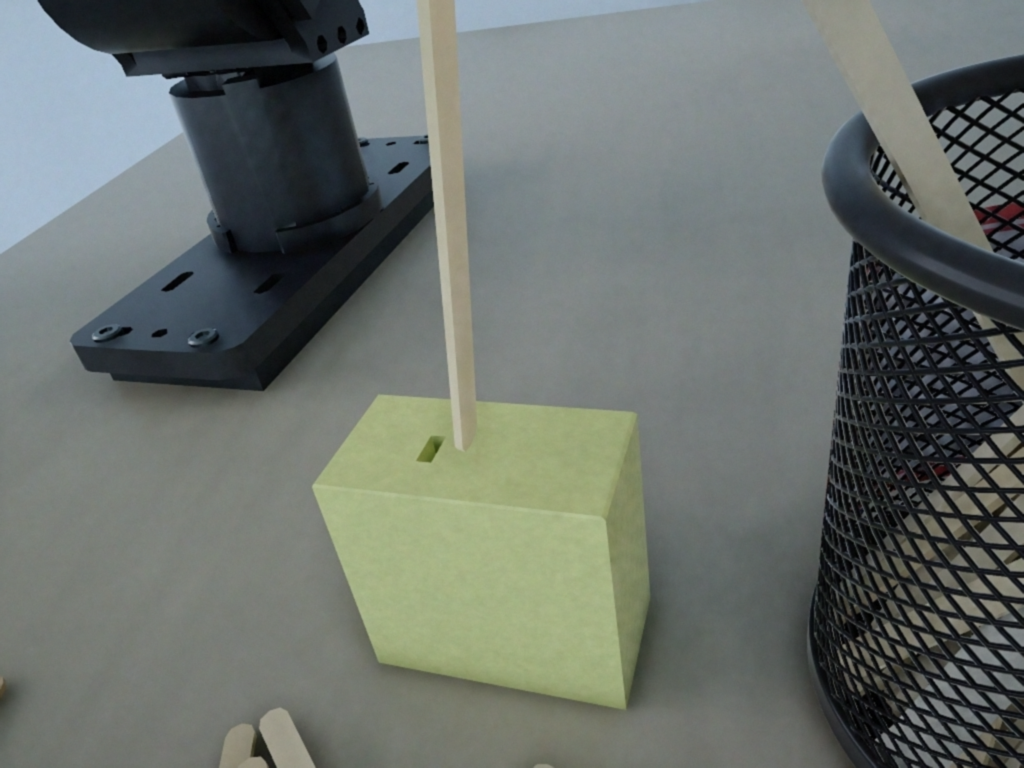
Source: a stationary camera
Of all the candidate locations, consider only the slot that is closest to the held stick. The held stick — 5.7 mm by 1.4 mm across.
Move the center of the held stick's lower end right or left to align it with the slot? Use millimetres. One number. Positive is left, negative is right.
+6
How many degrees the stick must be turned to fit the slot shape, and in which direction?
6° counterclockwise
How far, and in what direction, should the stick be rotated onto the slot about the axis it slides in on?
6 degrees counterclockwise
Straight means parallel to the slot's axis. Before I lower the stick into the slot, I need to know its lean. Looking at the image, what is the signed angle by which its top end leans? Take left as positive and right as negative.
-5°
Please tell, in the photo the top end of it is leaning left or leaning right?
right
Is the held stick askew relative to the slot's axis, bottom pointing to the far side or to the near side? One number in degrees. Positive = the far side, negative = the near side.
+13
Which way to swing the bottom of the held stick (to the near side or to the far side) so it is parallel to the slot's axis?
near side
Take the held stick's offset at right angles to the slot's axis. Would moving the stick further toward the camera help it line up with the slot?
No
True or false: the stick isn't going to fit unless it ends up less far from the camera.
False
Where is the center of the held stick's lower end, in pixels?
(466,444)
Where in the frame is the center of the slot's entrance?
(431,448)
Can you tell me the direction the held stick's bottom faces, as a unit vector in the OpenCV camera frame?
[0.00, 0.70, 0.72]
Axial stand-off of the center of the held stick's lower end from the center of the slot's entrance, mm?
5 mm
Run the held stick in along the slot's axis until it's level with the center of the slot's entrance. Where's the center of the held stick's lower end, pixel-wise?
(472,468)
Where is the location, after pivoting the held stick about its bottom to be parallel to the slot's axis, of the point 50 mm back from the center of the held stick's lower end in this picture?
(400,150)
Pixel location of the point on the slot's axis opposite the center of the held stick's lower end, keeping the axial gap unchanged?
(425,425)
